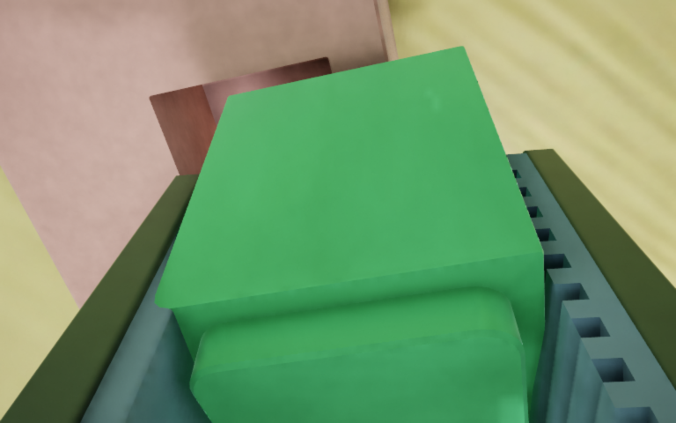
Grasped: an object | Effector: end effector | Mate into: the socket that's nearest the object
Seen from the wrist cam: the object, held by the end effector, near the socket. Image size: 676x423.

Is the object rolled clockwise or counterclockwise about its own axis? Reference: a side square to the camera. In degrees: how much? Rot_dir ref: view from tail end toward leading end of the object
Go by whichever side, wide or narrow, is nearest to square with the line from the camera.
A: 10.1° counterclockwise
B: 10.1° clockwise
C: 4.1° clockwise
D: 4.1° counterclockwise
A

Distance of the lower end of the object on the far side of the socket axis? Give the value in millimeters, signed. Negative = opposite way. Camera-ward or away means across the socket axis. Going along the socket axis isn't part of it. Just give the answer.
-12.9

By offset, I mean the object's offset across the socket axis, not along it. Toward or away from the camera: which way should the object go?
Away from the camera

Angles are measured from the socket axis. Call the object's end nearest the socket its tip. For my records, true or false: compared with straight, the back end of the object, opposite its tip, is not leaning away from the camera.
False

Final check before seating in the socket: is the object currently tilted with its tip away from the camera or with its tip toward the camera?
It is tilted with its tip 8.7° toward the camera.

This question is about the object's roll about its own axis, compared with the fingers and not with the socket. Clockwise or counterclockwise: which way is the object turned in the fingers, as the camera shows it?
counterclockwise

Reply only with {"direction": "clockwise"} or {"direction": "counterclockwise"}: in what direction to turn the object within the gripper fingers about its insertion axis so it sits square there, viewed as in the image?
{"direction": "clockwise"}

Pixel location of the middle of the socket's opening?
x=263, y=163

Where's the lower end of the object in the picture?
x=366, y=169

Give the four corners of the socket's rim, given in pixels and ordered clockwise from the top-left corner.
x=148, y=96, x=327, y=56, x=368, y=225, x=210, y=251

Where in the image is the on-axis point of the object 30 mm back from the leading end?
x=371, y=327

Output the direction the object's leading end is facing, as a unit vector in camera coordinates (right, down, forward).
[0.02, -0.62, 0.78]

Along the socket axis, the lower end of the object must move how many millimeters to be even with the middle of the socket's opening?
17.2 mm

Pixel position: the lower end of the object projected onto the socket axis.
x=241, y=207

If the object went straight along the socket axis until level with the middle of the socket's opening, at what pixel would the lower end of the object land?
x=370, y=129

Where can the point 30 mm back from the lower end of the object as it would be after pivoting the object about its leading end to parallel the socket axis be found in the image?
x=353, y=288
